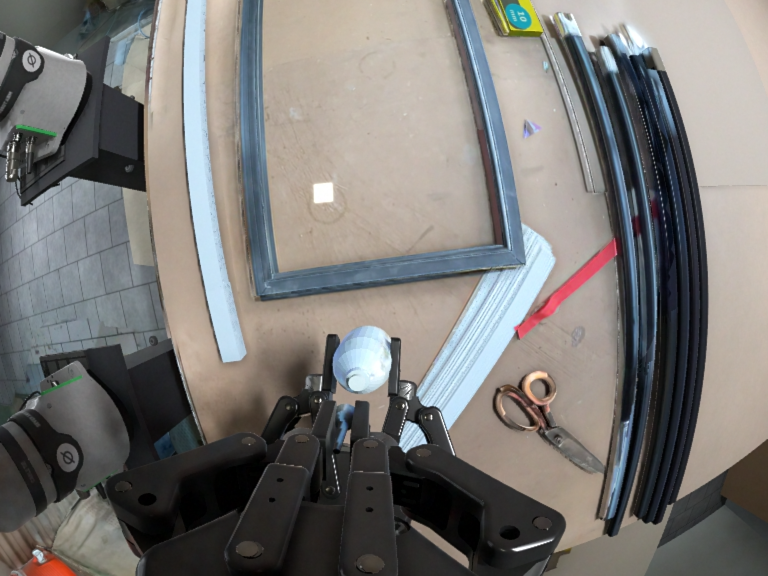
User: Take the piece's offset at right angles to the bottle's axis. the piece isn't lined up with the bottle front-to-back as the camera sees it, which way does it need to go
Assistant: forward, toward the camera
